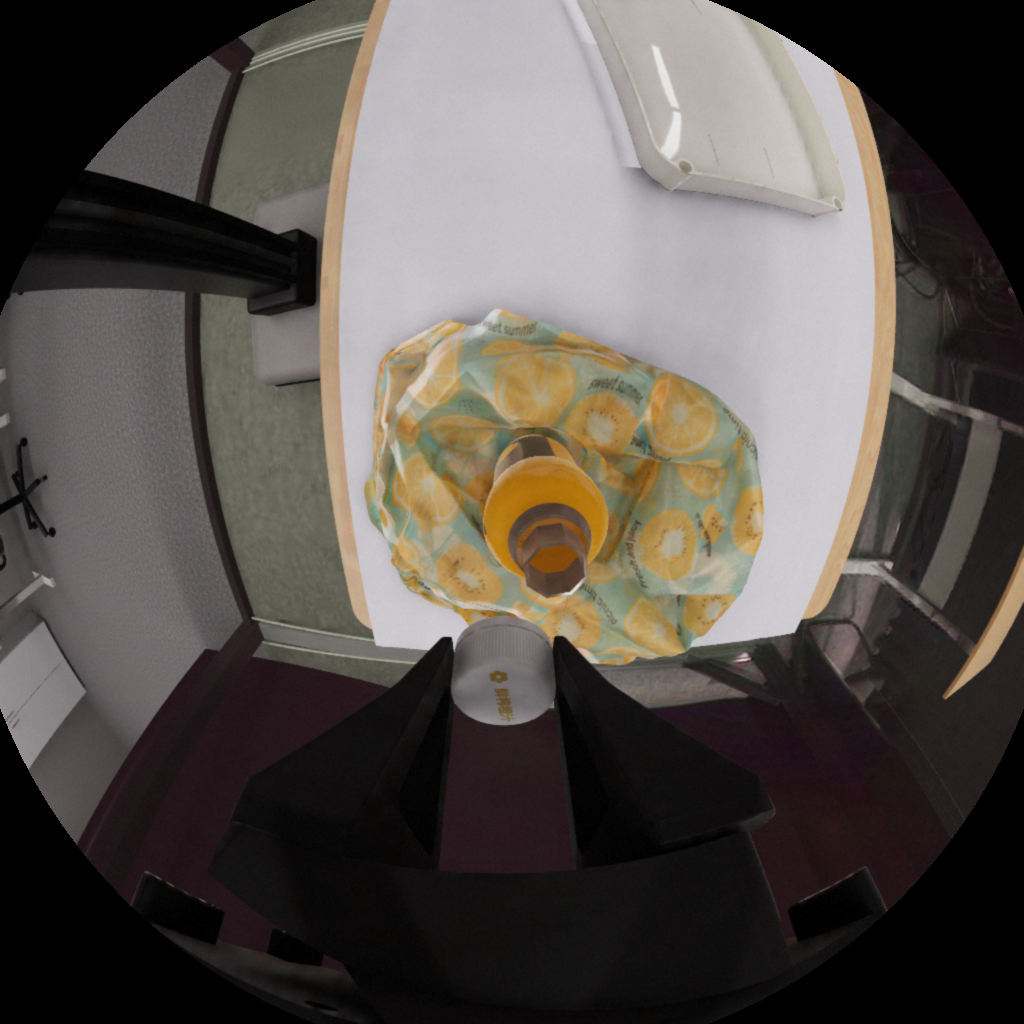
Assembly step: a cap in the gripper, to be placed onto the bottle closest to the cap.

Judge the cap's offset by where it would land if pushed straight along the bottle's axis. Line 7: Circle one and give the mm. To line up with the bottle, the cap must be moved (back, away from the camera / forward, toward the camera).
Forward, toward the camera, 9.0 mm
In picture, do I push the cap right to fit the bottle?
Yes
